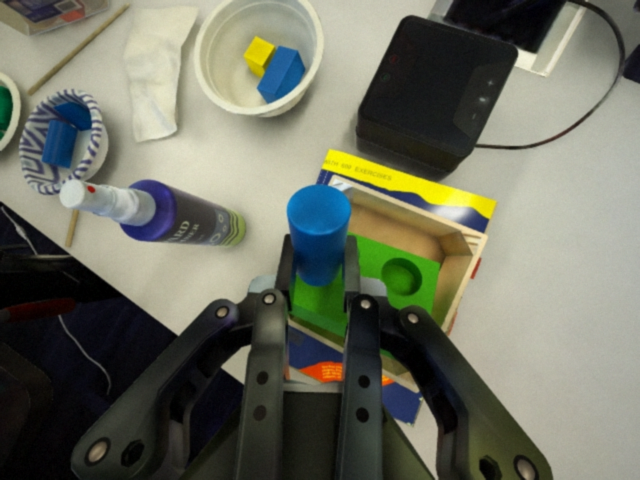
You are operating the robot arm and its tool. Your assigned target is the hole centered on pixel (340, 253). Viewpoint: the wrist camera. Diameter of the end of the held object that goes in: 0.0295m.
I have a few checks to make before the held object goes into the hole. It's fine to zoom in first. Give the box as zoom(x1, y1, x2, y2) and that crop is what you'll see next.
zoom(180, 160, 410, 390)
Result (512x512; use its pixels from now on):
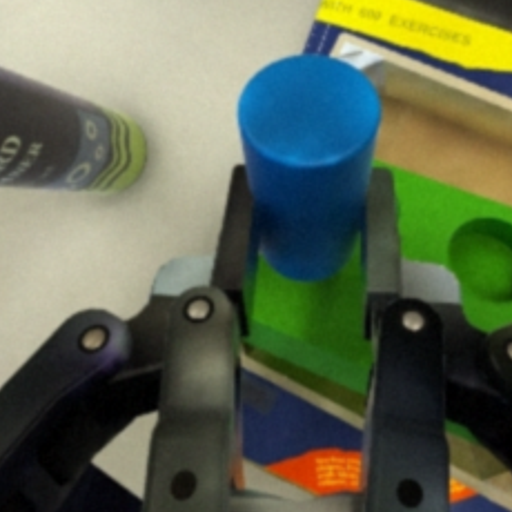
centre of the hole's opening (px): [357, 208]
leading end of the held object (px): [308, 235]
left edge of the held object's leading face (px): [258, 231]
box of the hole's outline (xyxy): [314, 171, 400, 247]
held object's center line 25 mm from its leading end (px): [308, 191]
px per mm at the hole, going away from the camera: 2.5
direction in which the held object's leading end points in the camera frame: [-0.01, 0.53, 0.85]
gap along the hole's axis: 22.1 mm
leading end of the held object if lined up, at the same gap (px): [362, 174]
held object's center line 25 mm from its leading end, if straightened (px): [307, 192]

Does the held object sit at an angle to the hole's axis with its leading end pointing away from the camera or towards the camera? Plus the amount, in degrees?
1° towards

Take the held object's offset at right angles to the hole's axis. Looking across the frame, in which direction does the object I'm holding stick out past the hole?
To the left.

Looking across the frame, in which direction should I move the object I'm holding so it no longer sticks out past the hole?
To the right.

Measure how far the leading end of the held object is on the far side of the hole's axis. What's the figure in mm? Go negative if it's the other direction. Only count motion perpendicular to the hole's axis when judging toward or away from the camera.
-22.6
